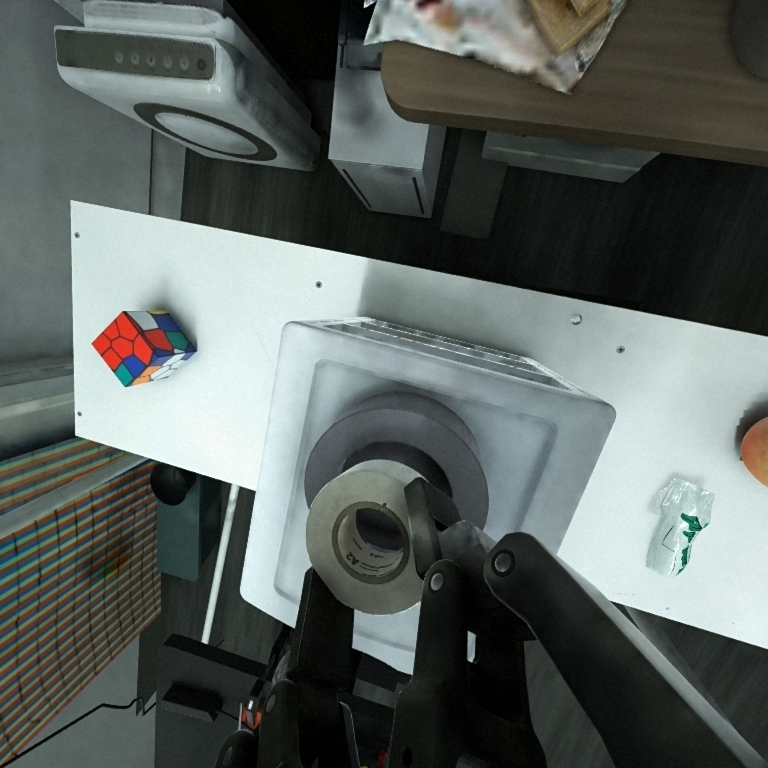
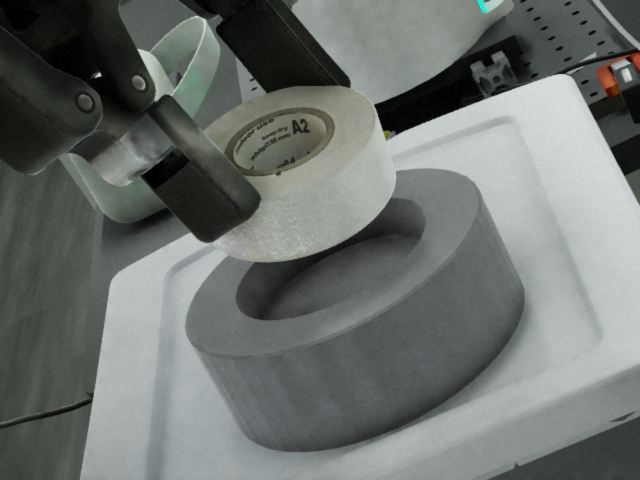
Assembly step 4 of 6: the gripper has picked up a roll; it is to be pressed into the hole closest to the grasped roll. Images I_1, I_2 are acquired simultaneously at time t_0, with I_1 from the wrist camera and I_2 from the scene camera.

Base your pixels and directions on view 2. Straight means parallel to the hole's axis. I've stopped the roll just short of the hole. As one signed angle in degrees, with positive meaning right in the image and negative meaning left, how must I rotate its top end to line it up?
-6°
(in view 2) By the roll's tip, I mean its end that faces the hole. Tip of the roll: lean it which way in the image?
Right
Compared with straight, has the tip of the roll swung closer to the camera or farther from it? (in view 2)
farther
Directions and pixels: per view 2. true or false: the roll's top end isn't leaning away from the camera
true
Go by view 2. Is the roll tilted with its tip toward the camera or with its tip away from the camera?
It's tilted 11° with its tip away from the camera.
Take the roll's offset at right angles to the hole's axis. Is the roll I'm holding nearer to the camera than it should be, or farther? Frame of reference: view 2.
It's farther than it should be.
